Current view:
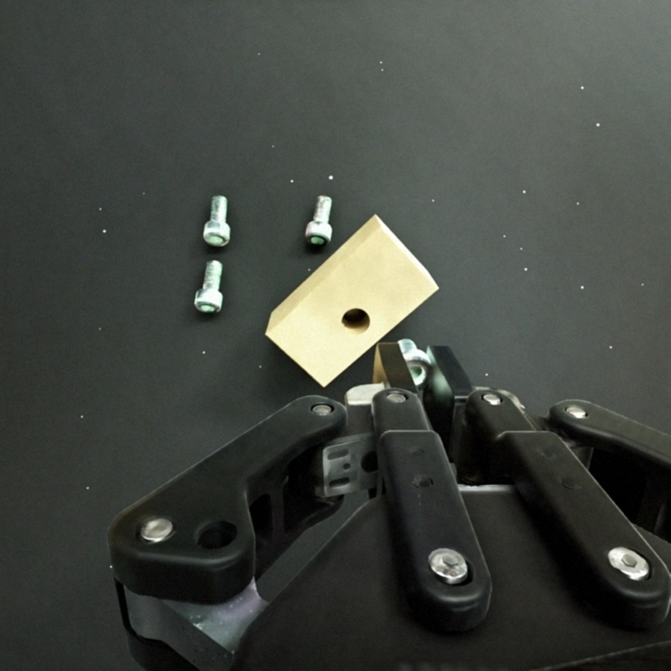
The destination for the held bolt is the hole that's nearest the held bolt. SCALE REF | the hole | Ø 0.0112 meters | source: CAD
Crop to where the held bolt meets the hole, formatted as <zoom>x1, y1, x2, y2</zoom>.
<zoom>320, 260, 500, 440</zoom>
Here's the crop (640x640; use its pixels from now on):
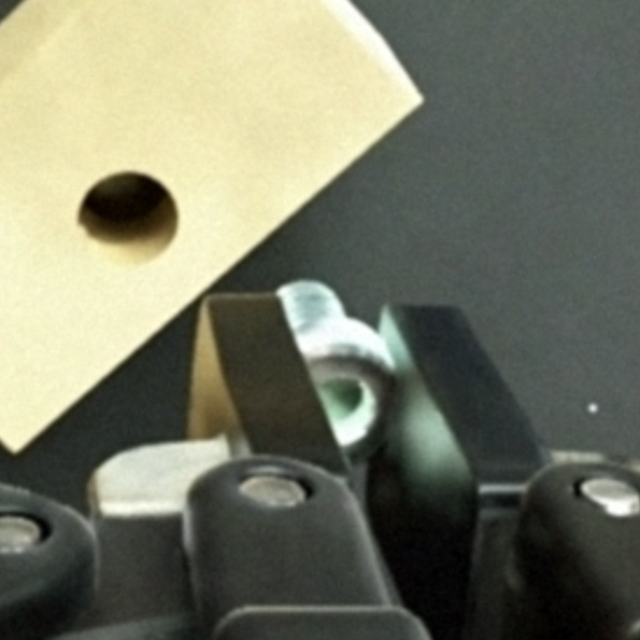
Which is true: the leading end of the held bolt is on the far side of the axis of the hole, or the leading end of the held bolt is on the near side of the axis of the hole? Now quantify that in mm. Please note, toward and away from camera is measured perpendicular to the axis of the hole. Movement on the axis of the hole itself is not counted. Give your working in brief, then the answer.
Leading end at (303, 316), hole at (128, 219)
Gap along the axis ≈ 18.0 mm
Pushed straight in, it lands at (280, 249)
Its miss has a component of 66.5 px to the far side
Scale that way ≈ 8.44 px/mm
Offset = 66.5 / 8.44 = 7.9 mm
Final answer: far side, 7.9 mm
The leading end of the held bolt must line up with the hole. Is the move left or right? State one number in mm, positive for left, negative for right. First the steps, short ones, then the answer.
Leading end at (303, 316), hole at (128, 219)
Gap along the axis ≈ 18.0 mm
Pushed straight in, it lands at (280, 249)
Its miss has a component of 140.7 px right
Scale that way ≈ 9.11 px/mm
Offset = 140.7 / 9.11 = 15.4 mm
Final answer: 15.4
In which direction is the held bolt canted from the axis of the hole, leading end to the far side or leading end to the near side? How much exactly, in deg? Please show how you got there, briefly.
If it were straight, the held bolt would be seen about 26° from end-on
It's seen about 22° from end-on
Its tail end leans 26 - 22 = 4° to the near side, so its leading end points to the far side
Final answer: far side, 4 degrees
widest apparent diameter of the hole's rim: 103 px
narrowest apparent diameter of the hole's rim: 95 px
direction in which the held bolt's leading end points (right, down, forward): [0.00, -0.32, 0.95]
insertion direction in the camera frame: [-0.02, -0.38, 0.92]
